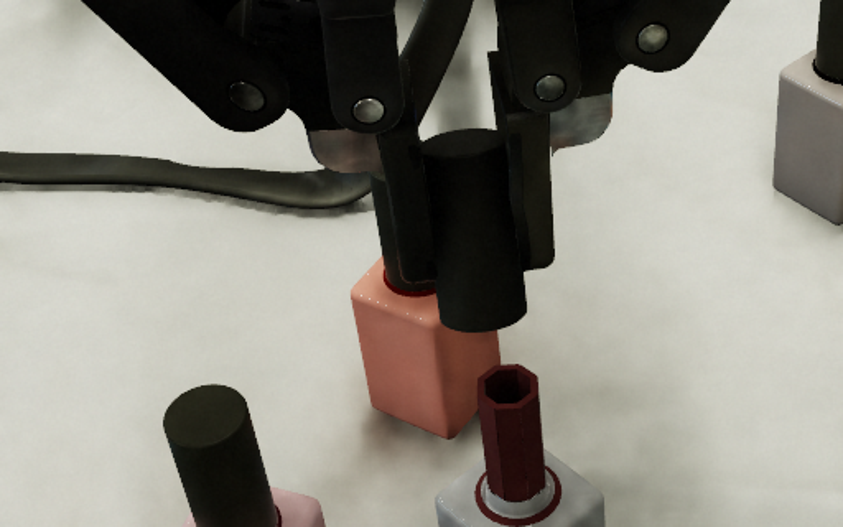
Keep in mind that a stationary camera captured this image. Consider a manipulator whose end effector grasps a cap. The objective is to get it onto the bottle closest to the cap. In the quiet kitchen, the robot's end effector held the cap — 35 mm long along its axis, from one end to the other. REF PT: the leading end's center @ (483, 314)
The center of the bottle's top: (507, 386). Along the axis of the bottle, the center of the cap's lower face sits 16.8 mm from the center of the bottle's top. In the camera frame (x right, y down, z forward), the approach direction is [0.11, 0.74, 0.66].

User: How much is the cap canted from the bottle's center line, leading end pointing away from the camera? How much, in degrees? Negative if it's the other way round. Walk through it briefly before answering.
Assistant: If it were straight, the cap would be seen about 46° from end-on
It's seen about 66° from end-on
Its rear end leans 66 - 46 = 20° away from the camera, so its leading end points toward the camera
Final answer: -20
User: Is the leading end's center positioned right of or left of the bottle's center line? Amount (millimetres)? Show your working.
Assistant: Leading end at (483, 314), bottle at (507, 386)
Gap along the axis ≈ 16.8 mm
Pushed straight on, it lands at (490, 375)
Its miss has a component of 15.9 px left
Scale that way ≈ 5.07 px/mm
Offset = 15.9 / 5.07 = 3.1 mm
Final answer: 3.1 mm left
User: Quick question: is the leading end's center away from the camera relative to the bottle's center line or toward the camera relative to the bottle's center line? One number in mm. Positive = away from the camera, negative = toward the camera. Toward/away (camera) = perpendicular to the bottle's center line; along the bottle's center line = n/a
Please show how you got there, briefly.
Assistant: Leading end at (483, 314), bottle at (507, 386)
Gap along the axis ≈ 16.8 mm
Pushed straight on, it lands at (490, 375)
Its miss has a component of 13.0 px away from the camera
Scale that way ≈ 3.68 px/mm
Offset = 13.0 / 3.68 = 3.5 mm
Final answer: 3.5
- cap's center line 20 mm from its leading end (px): (471, 216)
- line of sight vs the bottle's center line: 43 deg
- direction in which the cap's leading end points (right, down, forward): [0.12, 0.92, 0.37]
